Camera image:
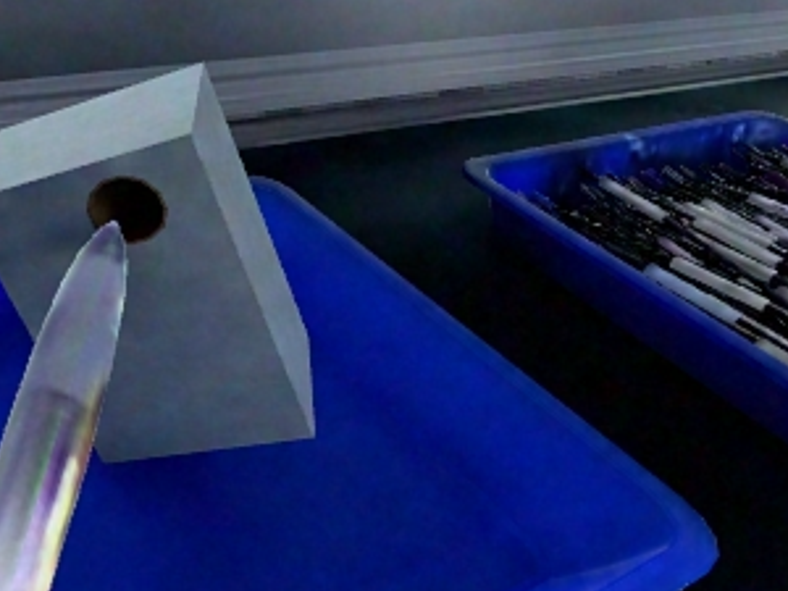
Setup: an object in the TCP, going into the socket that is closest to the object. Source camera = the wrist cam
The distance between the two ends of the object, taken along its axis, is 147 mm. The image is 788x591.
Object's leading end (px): x=113, y=224
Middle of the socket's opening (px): x=126, y=210
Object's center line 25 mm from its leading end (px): x=93, y=290
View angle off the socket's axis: 33°
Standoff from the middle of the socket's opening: 3.1 mm
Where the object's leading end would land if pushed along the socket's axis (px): x=115, y=217
